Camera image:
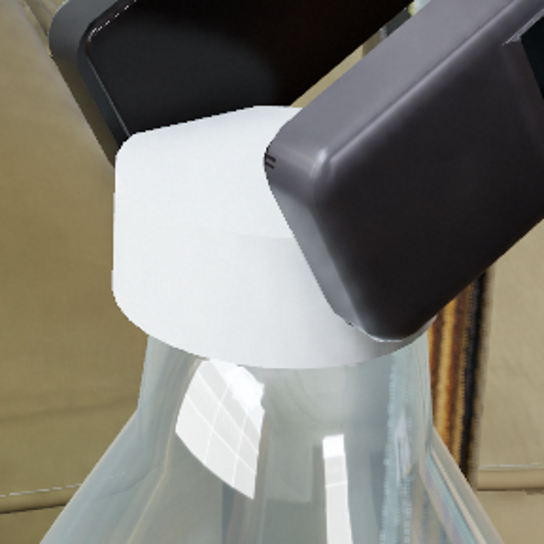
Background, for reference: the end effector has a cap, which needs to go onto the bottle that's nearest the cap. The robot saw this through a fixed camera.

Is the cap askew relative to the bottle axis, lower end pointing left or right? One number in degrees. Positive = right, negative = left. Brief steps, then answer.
Lower end at [275, 288]
10 mm back along its center line: [281, 187]
If it were straight, that would be at [279, 188]
The difference has a component of 1.6 px right
At about 11.27 px/mm, that's 1.6 / 11.27 = 0.1 mm
Its upper end leans asin(0.1 / 10) = 1° that way, so its lower end points left
Answer: -1

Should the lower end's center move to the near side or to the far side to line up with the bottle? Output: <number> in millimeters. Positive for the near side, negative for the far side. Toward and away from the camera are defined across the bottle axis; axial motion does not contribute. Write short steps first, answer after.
Lower end at [275, 288], bottle at [289, 311]
Gap along the axis ≈ 2.8 mm
Pushed straight on, it lands at [274, 316]
Its miss has a component of 5.5 px to the near side
Scale that way ≈ 5.09 px/mm
Offset = 5.5 / 5.09 = 1.1 mm
Answer: -1.1

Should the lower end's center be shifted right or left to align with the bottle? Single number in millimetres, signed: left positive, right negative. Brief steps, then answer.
Lower end at [275, 288], bottle at [289, 311]
Gap along the axis ≈ 2.8 mm
Pushed straight on, it lands at [274, 316]
Its miss has a component of 15.0 px left
Scale that way ≈ 10.95 px/mm
Offset = 15.0 / 10.95 = 1.4 mm
Answer: -1.4

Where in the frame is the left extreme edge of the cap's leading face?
[113, 278]

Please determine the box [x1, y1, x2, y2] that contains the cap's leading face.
[112, 220, 438, 368]

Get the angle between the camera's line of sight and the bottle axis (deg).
63

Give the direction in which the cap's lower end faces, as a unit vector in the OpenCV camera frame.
[-0.03, 0.93, 0.35]
